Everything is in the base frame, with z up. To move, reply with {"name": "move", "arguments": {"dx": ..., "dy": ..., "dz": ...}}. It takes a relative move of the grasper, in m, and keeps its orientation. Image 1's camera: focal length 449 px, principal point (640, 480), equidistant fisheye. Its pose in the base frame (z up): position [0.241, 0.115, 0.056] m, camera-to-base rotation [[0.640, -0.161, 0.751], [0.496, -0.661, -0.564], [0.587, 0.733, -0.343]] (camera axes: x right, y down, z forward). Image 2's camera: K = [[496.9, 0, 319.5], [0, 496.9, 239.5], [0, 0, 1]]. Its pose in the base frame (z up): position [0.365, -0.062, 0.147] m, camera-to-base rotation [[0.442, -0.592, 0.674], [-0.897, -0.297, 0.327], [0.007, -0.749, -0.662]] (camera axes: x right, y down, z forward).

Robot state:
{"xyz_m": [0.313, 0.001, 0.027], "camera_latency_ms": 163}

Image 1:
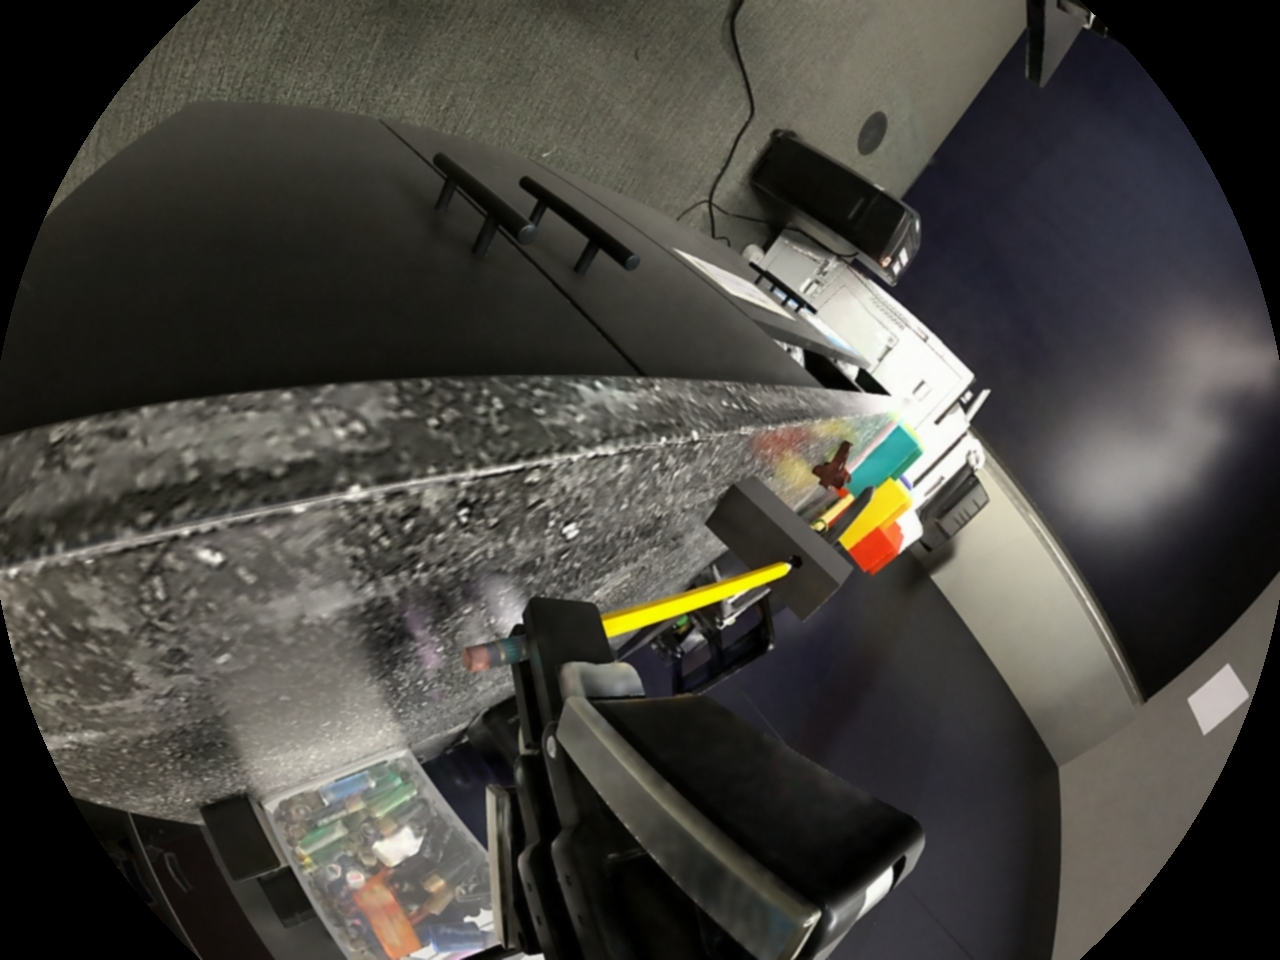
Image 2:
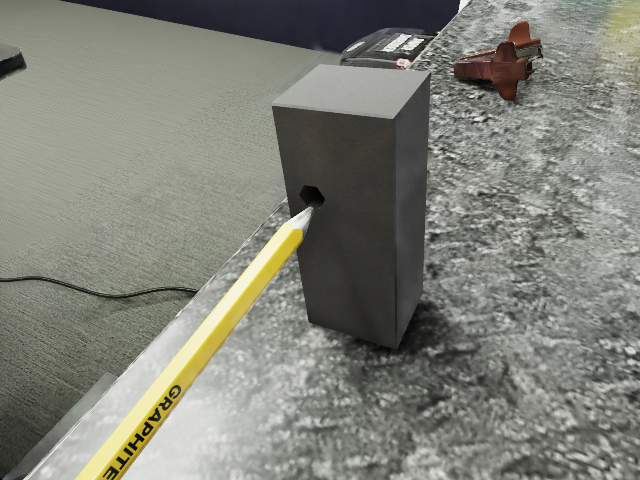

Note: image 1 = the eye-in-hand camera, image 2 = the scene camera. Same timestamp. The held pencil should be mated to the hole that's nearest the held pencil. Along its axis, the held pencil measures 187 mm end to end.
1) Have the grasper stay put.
{"name": "move", "arguments": {"dx": 0.000, "dy": 0.000, "dz": 0.000}}
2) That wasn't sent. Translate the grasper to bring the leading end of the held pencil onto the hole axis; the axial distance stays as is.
{"name": "move", "arguments": {"dx": 0.000, "dy": 0.002, "dz": 0.000}}
